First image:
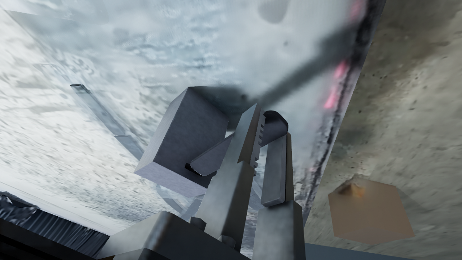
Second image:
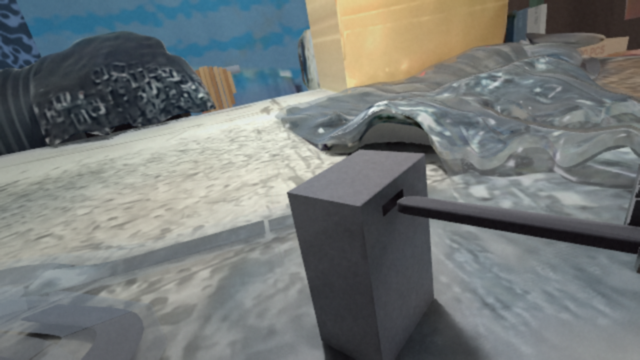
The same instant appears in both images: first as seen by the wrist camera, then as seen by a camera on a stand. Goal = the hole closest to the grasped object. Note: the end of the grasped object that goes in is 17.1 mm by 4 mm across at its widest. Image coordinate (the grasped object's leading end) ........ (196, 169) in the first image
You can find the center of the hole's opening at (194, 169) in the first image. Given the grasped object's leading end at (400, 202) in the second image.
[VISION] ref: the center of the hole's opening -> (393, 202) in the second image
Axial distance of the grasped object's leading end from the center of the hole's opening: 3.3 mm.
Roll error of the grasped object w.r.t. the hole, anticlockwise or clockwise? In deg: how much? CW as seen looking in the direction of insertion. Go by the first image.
clockwise, 14°

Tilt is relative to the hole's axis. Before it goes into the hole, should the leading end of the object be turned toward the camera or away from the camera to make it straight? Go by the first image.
toward

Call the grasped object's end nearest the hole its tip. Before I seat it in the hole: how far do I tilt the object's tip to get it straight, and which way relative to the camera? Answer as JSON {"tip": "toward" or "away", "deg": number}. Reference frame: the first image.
{"tip": "toward", "deg": 2}

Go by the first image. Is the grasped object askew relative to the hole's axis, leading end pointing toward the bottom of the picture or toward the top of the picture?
down

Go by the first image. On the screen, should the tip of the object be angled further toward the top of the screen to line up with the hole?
Yes

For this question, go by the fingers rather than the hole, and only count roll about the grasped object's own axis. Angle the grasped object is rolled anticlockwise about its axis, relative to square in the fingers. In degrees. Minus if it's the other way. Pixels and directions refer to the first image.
-5
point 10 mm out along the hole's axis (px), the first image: (201, 167)
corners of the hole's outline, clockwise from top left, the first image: (186, 162), (203, 171), (201, 177), (184, 167)
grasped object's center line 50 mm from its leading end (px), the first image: (236, 146)
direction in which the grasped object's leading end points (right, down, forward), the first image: [-0.64, 0.43, 0.64]
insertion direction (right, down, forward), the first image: [-0.69, 0.36, 0.62]
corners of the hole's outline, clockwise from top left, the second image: (381, 206), (402, 188), (403, 198), (383, 217)
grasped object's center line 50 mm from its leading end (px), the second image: (546, 225)
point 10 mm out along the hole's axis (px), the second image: (415, 206)
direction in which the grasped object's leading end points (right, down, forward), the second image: [-0.81, -0.11, 0.57]
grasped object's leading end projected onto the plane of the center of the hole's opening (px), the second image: (393, 201)
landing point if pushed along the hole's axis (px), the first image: (194, 170)
